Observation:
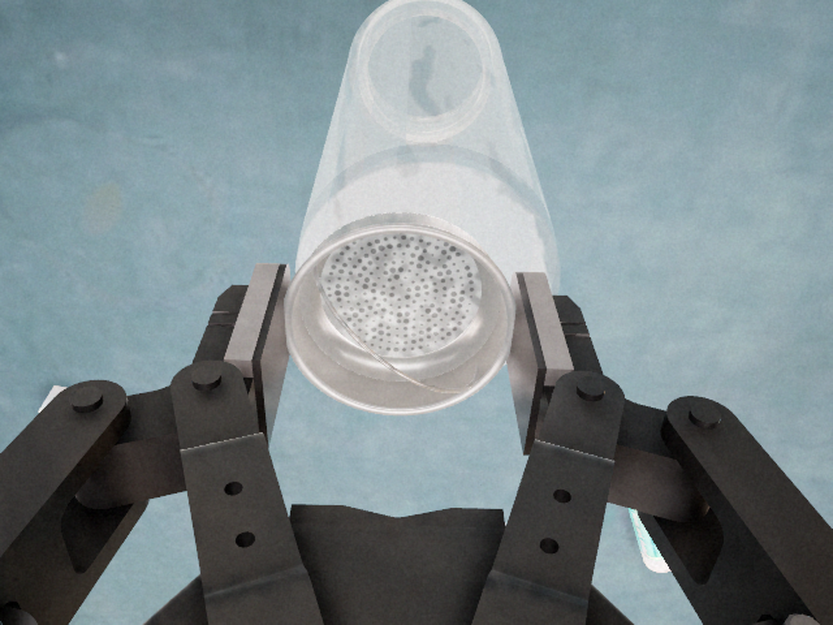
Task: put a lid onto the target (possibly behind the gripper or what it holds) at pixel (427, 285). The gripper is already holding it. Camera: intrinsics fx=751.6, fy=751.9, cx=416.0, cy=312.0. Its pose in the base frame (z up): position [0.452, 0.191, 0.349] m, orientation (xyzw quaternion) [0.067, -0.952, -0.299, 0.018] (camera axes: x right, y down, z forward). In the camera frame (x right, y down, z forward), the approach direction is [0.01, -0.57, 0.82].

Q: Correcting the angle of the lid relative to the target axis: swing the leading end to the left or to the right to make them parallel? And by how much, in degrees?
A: 1° right
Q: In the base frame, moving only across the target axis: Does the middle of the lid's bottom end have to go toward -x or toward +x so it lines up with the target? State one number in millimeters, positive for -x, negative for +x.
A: +7.0
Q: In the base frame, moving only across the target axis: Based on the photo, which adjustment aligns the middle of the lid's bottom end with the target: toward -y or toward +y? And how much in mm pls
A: 3.6 mm +y
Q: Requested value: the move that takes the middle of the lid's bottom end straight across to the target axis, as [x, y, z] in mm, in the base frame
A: [-7.0, 3.6, 0.0]
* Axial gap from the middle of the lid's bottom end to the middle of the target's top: 9.6 mm
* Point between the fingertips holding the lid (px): [399, 311]
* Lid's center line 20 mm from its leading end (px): [399, 342]
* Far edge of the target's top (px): [424, 387]
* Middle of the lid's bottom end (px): [400, 291]
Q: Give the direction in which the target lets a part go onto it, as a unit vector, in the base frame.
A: [0.00, 0.00, -1.00]
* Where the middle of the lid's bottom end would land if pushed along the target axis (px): [401, 270]
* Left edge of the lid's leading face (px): [310, 291]
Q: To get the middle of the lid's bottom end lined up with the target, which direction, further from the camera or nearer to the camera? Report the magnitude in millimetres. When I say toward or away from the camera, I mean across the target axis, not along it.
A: 4.4 mm further
